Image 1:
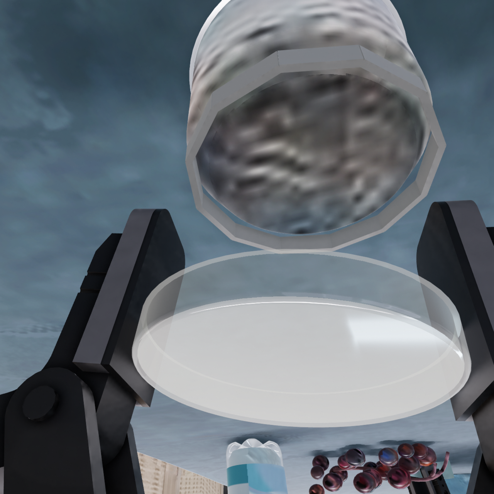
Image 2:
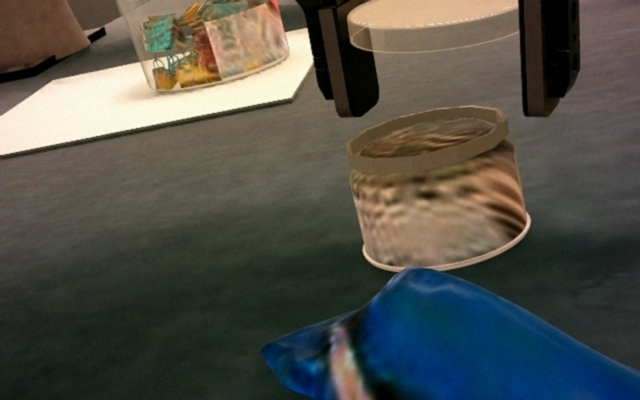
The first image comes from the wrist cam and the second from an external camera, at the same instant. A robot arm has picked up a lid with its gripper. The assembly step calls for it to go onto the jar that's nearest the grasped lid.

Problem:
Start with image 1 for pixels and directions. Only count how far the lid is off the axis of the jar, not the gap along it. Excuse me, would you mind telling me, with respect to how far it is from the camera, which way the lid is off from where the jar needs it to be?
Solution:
Too far from the camera
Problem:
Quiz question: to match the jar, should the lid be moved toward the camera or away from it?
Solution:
Toward it
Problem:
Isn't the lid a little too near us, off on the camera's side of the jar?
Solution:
No
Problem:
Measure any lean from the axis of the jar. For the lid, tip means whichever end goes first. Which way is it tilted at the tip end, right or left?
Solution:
right
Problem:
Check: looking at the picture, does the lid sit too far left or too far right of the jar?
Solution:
Too far left
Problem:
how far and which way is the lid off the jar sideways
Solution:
7.6 mm left
